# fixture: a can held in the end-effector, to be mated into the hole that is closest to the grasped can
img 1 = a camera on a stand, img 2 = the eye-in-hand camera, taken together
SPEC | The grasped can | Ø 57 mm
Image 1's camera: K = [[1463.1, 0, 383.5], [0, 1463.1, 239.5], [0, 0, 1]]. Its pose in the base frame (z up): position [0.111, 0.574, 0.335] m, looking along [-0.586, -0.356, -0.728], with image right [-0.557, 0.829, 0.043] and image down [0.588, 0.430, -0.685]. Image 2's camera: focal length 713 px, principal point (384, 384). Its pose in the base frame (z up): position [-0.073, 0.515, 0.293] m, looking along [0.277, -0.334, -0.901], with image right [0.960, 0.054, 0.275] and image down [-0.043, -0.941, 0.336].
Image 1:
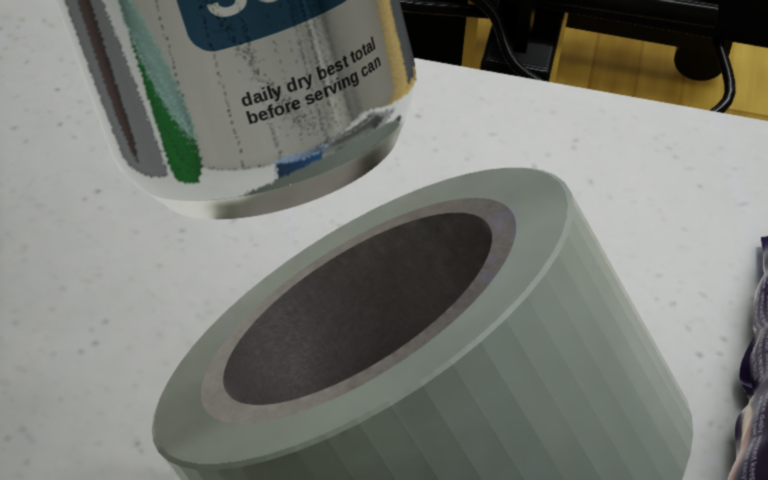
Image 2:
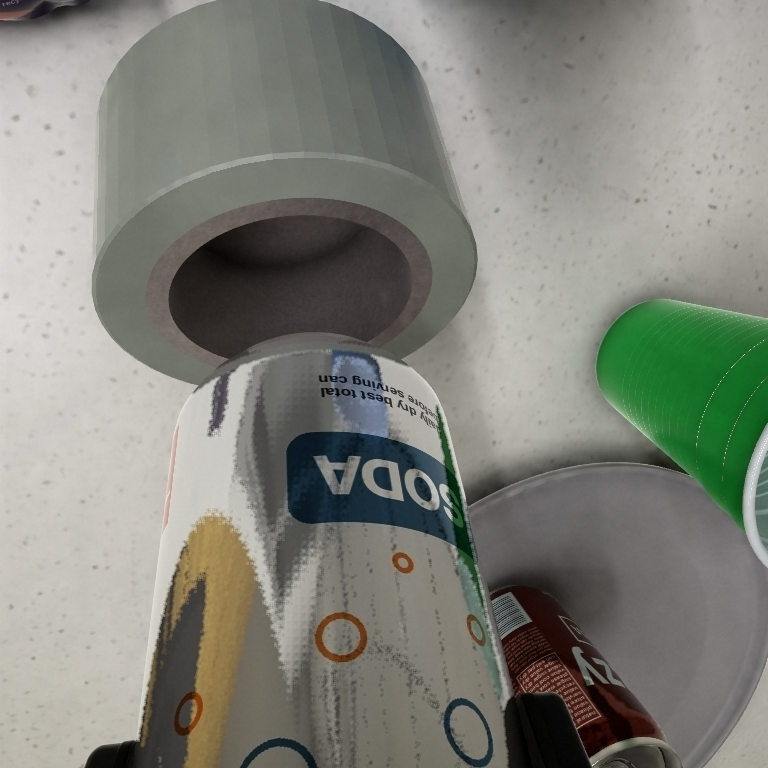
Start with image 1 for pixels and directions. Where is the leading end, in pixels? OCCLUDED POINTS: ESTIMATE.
(279, 159)
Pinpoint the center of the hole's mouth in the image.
(355, 303)
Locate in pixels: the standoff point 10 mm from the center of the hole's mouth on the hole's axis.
(328, 262)
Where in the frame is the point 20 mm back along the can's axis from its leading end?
(249, 60)
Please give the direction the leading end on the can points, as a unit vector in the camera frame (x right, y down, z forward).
[0.24, 0.86, 0.45]
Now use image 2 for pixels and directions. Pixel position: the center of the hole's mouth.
(294, 300)
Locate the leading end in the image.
(311, 409)
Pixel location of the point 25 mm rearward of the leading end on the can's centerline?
(316, 501)
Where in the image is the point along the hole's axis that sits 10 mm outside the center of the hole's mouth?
(299, 333)
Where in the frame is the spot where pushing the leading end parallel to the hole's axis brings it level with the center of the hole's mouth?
(293, 291)
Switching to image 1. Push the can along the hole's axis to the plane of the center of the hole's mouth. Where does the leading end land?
(368, 300)
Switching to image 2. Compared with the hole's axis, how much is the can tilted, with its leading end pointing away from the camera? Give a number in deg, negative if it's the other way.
16
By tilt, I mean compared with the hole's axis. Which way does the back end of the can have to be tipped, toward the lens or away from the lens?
Away from the lens
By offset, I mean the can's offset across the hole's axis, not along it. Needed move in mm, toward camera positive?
-4 mm
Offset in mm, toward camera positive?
4 mm
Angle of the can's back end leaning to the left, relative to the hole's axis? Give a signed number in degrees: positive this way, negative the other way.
3
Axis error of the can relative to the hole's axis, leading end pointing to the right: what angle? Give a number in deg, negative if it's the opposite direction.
3
